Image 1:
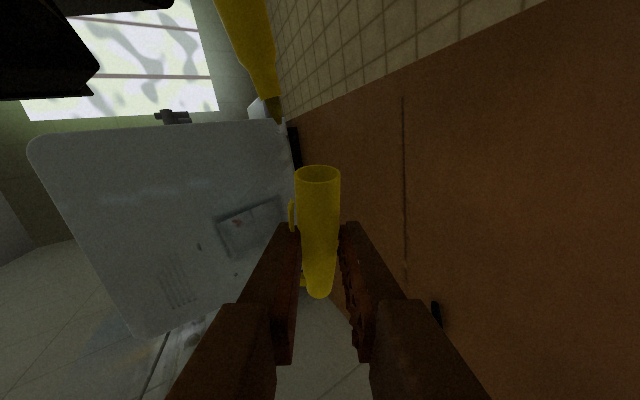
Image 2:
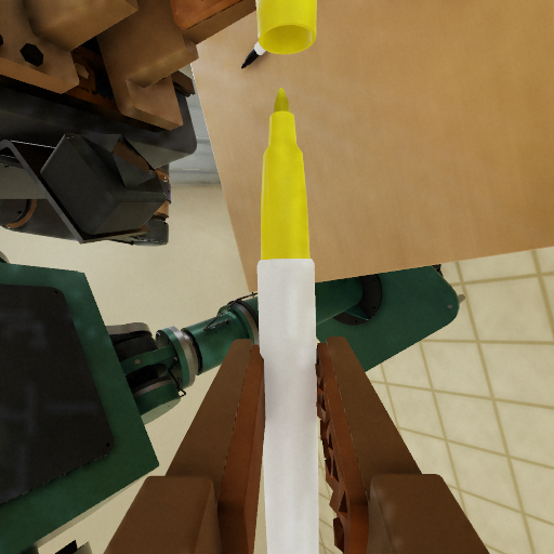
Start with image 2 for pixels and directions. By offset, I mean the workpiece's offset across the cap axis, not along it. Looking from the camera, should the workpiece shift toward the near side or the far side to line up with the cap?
Far side
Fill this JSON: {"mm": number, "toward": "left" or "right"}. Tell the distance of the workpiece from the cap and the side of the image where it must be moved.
{"mm": 1.6, "toward": "right"}
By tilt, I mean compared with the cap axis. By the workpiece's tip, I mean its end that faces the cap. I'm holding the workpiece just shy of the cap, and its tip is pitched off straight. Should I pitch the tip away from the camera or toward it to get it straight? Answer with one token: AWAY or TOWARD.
TOWARD
